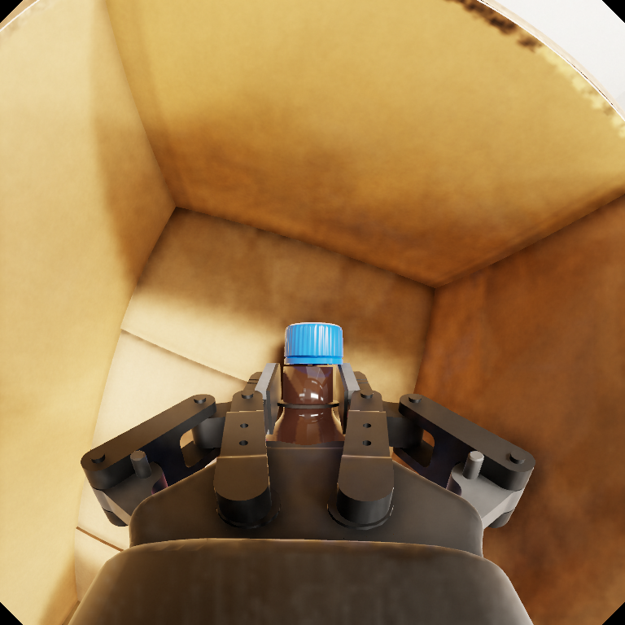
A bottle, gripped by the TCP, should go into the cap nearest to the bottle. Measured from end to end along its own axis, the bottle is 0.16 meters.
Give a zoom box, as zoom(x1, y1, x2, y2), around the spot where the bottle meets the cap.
zoom(260, 340, 370, 450)
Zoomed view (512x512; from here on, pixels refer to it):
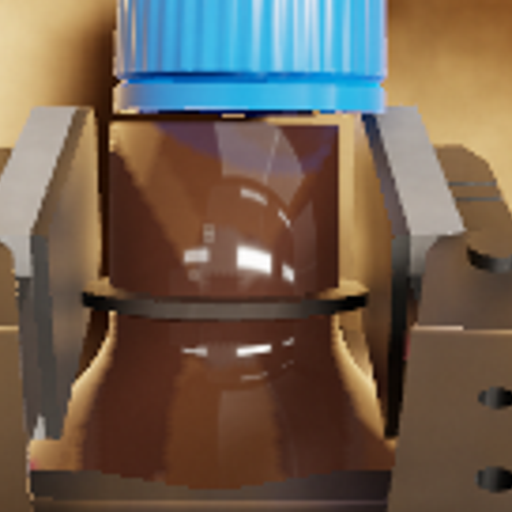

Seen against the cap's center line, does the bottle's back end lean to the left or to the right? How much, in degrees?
0°

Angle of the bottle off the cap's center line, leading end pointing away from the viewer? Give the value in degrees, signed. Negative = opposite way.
0
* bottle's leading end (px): x=225, y=124
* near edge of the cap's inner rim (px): x=251, y=109
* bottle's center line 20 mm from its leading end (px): x=224, y=305
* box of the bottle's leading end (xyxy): [110, 122, 339, 126]
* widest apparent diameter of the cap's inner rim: 234 px
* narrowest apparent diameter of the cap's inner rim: 6 px
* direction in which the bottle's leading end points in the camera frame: [0.00, -0.98, 0.20]
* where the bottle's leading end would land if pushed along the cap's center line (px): x=225, y=112
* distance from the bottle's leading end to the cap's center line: 2.7 mm
